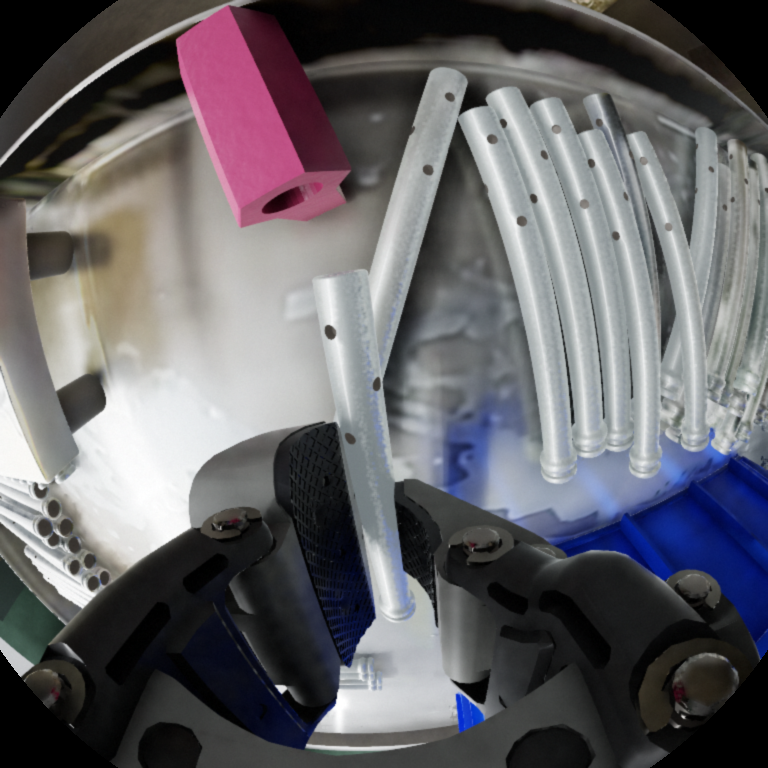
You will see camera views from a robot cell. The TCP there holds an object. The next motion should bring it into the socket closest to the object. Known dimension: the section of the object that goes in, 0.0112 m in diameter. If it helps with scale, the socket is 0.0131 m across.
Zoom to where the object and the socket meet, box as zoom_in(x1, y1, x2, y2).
zoom_in(160, 100, 570, 510)
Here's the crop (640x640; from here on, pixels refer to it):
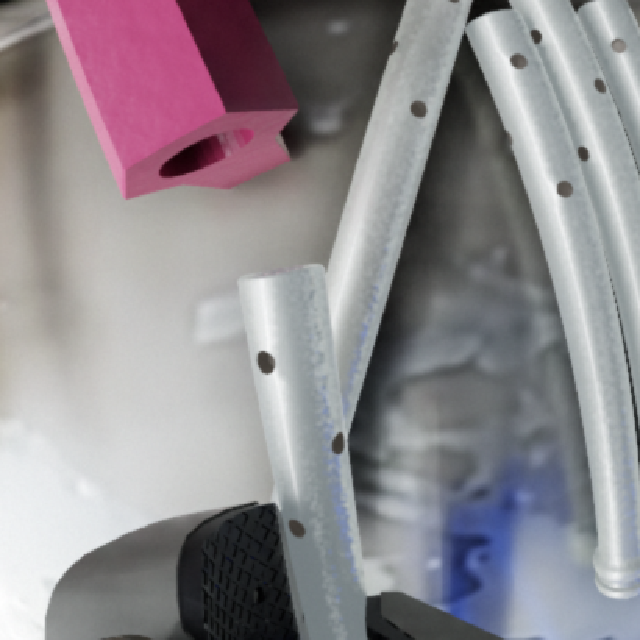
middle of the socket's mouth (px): (206, 153)
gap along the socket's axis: 18 mm
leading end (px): (280, 270)
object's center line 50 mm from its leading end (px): (331, 585)
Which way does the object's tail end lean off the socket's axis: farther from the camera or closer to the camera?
farther
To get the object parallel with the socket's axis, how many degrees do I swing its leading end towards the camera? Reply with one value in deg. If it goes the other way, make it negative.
-3.4
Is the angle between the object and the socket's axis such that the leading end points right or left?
right
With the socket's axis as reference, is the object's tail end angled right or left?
left
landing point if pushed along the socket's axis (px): (225, 145)
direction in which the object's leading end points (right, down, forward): [-0.12, -0.91, -0.40]
